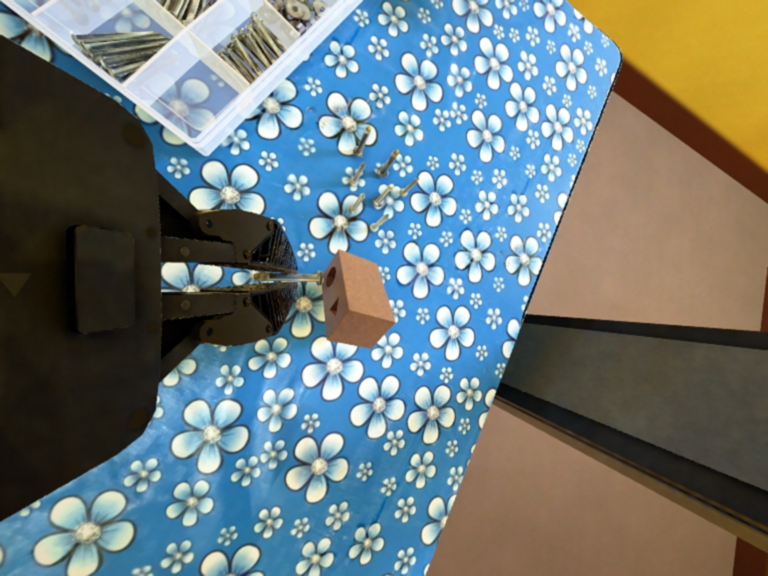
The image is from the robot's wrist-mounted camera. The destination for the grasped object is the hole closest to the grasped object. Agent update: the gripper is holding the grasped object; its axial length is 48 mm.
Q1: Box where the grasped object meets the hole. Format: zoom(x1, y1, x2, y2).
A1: zoom(250, 240, 350, 340)
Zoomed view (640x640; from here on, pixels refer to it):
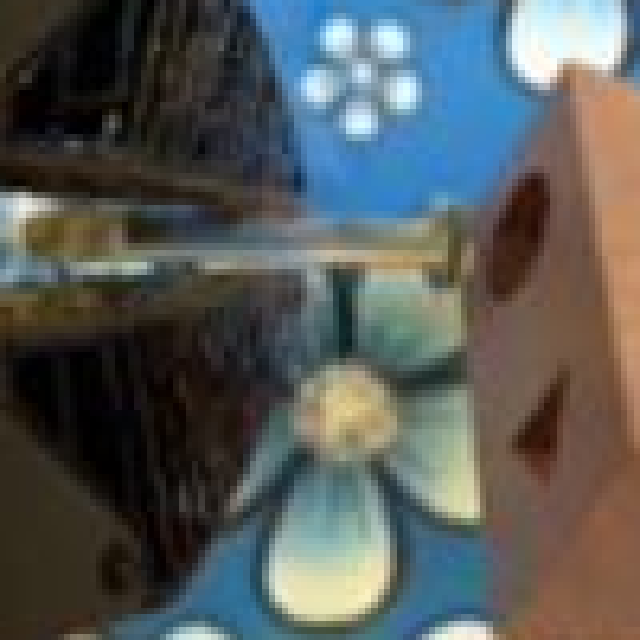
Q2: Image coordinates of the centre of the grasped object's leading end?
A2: (464, 244)
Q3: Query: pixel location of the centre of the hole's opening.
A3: (517, 236)
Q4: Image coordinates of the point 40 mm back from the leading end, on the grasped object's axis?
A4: (105, 236)
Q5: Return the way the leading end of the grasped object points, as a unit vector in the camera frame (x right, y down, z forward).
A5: [0.83, 0.00, 0.55]
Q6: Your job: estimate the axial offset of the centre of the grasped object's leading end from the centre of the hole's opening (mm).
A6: 3.0 mm
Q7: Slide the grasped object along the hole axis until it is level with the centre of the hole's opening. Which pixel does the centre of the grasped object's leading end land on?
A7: (488, 251)
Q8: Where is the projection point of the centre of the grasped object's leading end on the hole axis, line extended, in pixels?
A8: (493, 229)
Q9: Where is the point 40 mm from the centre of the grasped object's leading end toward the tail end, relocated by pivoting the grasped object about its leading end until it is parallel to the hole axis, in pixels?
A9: (119, 136)
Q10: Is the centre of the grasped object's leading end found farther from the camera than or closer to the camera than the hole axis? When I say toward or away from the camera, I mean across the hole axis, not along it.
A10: Farther
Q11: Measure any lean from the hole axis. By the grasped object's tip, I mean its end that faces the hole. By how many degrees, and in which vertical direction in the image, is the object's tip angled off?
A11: 15.4° up
